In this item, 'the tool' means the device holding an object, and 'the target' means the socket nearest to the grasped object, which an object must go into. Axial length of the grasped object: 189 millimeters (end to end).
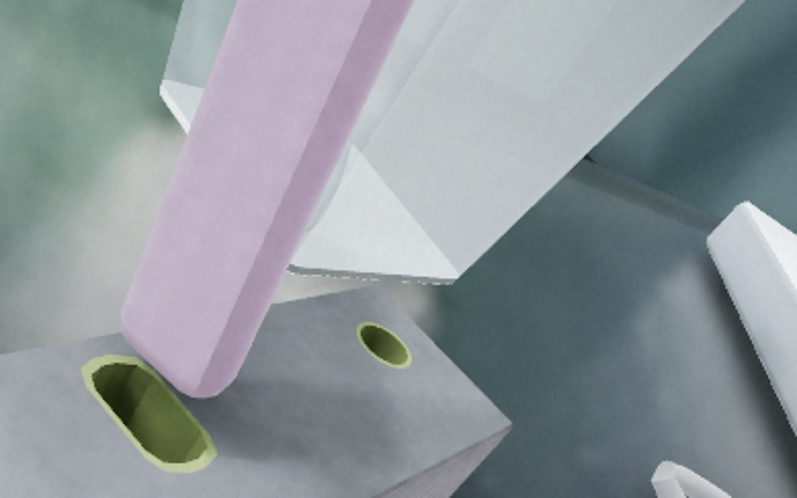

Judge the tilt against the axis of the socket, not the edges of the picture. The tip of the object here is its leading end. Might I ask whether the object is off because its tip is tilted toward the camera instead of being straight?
Yes
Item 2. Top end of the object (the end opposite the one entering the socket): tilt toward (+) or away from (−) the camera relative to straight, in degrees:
-5.4°
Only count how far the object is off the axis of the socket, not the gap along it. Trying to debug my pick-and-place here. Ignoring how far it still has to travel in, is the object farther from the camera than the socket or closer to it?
Farther
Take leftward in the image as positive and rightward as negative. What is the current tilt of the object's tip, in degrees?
-5.7°
